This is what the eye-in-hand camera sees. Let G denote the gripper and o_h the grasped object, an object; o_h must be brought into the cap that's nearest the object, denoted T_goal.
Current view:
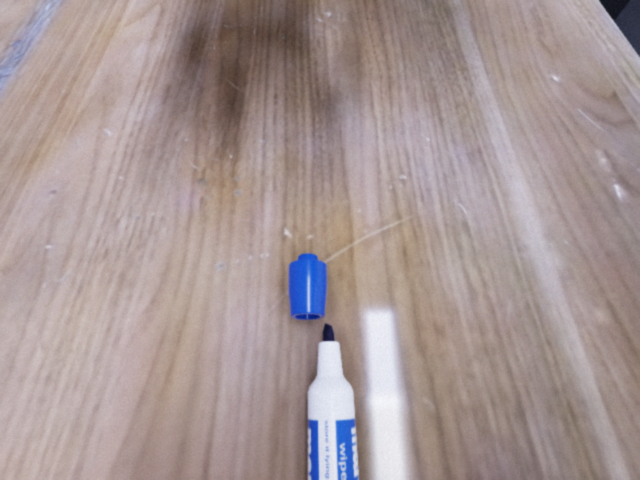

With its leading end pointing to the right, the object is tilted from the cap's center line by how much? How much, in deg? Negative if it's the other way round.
0
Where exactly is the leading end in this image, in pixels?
(327, 322)
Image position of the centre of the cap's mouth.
(307, 316)
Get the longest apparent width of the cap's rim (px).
24
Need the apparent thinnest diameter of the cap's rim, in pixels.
5
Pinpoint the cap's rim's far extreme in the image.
(308, 319)
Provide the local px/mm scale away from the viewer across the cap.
0.5
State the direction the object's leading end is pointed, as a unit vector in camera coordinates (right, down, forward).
[-0.02, -0.89, 0.45]
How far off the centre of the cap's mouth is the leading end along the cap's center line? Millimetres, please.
2 mm
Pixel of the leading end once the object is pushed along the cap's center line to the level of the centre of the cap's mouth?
(326, 317)
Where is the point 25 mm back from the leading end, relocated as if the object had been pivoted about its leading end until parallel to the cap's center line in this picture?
(328, 385)
